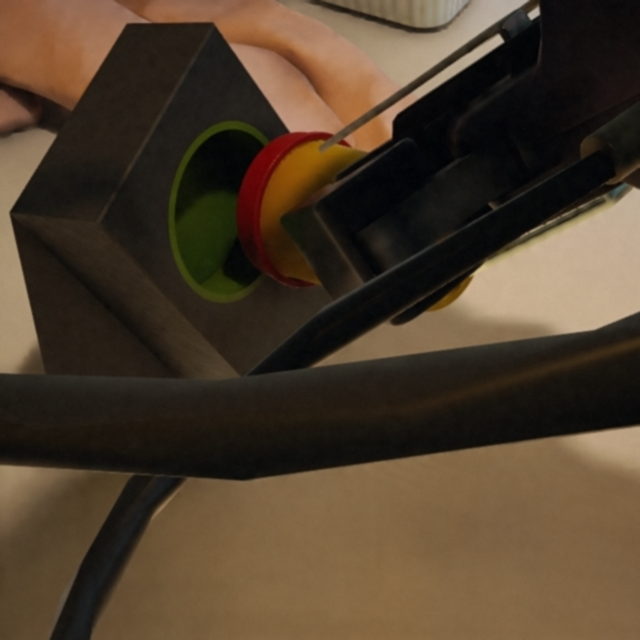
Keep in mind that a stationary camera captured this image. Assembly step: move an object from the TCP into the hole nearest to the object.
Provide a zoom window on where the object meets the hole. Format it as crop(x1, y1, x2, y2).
crop(70, 50, 380, 360)
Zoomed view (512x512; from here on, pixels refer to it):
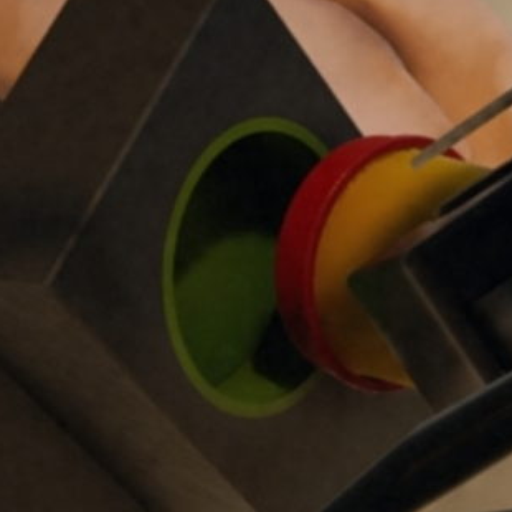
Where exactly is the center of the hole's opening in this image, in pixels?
(266, 268)
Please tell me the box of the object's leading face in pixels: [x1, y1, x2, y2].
[272, 133, 450, 375]
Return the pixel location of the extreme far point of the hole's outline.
(349, 276)
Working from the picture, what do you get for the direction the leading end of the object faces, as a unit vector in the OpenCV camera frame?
[-0.69, -0.23, 0.68]
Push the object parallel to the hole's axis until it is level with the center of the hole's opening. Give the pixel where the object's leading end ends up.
(342, 254)
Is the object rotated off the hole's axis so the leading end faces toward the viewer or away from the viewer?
Away
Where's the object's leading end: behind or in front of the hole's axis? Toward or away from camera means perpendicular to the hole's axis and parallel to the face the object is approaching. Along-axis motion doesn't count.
Behind
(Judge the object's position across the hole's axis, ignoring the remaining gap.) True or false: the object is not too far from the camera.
False
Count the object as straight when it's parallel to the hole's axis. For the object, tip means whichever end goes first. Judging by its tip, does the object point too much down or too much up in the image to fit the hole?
up
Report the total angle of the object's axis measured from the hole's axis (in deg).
10°
